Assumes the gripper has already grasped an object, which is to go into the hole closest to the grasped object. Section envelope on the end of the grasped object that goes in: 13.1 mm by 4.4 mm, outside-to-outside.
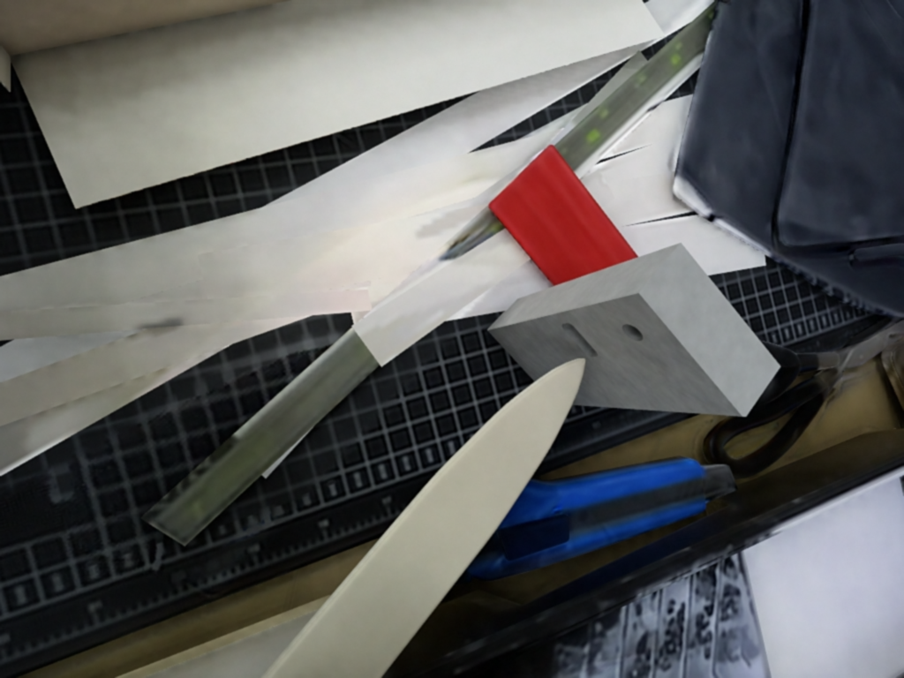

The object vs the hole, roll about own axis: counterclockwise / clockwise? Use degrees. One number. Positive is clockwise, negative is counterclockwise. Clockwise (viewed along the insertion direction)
-1.9
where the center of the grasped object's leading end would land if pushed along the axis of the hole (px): x=588, y=352
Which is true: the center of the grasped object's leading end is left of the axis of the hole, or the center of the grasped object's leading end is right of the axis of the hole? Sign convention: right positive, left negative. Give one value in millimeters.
5
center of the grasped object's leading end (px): x=583, y=358
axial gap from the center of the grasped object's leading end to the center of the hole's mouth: 3 mm
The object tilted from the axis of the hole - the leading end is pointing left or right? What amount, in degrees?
left, 0.6°
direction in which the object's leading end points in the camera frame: [0.65, -0.69, 0.31]
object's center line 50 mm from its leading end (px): x=488, y=474
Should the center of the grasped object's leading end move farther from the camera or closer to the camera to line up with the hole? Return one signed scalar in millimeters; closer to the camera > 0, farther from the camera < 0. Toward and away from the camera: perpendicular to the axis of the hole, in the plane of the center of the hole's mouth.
3
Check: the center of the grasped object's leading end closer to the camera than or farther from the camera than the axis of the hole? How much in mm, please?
farther, 3 mm
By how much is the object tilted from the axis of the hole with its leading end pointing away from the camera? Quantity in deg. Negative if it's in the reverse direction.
1.1
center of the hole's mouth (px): x=579, y=340
